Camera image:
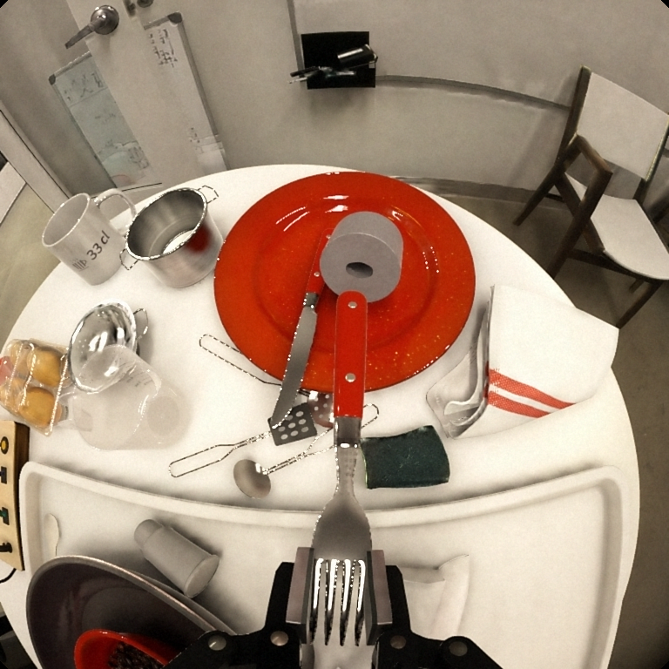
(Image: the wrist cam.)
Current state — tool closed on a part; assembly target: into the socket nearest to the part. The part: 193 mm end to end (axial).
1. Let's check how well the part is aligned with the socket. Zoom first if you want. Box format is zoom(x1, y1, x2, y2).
zoom(270, 190, 440, 360)
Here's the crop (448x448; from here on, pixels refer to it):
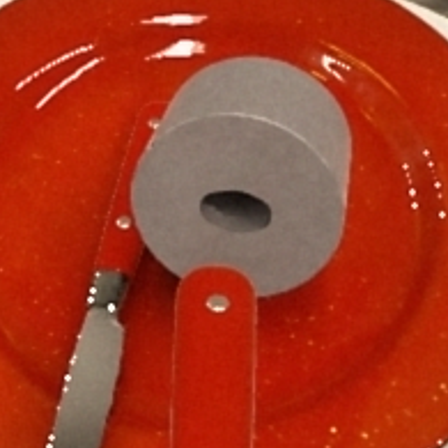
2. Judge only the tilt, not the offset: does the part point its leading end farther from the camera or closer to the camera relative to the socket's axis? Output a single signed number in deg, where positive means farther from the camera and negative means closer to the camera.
-4
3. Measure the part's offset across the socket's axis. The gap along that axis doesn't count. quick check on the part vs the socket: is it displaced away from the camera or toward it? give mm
toward the camera, 4.5 mm
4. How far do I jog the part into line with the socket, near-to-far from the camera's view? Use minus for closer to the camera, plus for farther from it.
+4.5 mm
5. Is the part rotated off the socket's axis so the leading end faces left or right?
Left
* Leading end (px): (216, 271)
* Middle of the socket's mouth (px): (235, 211)
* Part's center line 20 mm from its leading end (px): (215, 330)
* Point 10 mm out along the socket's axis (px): (229, 230)
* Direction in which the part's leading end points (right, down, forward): [0.06, -0.76, 0.65]
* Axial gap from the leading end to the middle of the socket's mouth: 35.1 mm
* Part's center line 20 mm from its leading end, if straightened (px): (201, 322)
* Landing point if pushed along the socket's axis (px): (239, 198)
